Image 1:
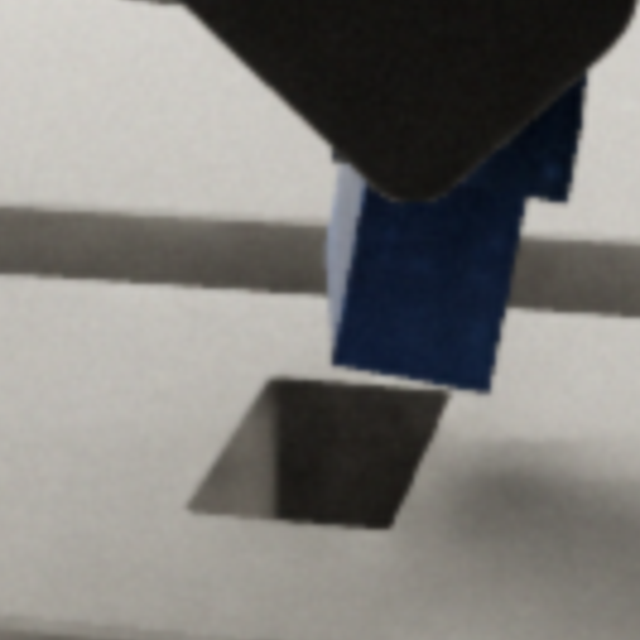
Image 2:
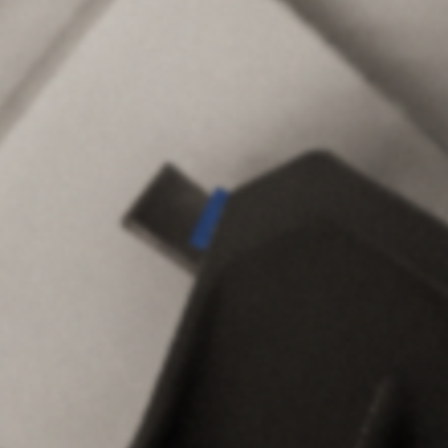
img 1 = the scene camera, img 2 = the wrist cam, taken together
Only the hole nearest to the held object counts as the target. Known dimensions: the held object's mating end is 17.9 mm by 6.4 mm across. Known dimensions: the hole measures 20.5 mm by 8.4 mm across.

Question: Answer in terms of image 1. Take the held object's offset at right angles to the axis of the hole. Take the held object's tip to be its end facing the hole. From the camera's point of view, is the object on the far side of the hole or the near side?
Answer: The near side
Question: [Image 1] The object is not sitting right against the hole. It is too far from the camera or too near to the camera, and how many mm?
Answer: Too near to the camera, by 3 mm.
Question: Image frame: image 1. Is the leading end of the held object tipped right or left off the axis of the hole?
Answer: left
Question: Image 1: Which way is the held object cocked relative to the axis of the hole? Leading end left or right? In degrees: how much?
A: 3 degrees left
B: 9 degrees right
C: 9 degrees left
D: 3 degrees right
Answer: C
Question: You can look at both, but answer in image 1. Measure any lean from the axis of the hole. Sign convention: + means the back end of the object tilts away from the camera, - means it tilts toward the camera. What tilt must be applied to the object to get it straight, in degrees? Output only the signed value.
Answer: +2
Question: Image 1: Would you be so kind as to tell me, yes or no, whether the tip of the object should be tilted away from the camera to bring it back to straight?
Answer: No
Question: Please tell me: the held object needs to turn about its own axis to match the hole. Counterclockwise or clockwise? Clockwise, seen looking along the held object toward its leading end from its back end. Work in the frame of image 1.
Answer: clockwise
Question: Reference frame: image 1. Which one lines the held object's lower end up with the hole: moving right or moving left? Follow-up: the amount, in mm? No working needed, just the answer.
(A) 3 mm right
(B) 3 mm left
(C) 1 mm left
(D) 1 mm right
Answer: B
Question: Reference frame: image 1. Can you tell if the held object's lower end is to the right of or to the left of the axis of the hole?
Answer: right
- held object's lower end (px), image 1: (402, 315)
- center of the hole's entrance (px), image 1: (326, 445)
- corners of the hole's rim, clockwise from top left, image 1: (271, 374), (452, 388), (390, 528), (183, 510)
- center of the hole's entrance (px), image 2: (211, 240)
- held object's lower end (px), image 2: (268, 244)
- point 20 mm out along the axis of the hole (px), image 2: (288, 311)
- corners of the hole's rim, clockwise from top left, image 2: (166, 160), (296, 256), (252, 316), (118, 223)
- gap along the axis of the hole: 7 mm
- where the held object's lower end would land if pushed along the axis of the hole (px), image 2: (243, 224)
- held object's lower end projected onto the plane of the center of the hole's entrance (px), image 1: (401, 466)
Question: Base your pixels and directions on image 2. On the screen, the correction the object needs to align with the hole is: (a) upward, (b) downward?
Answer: (b) downward
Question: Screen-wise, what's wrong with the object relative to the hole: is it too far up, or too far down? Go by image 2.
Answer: It's too far up on the screen.
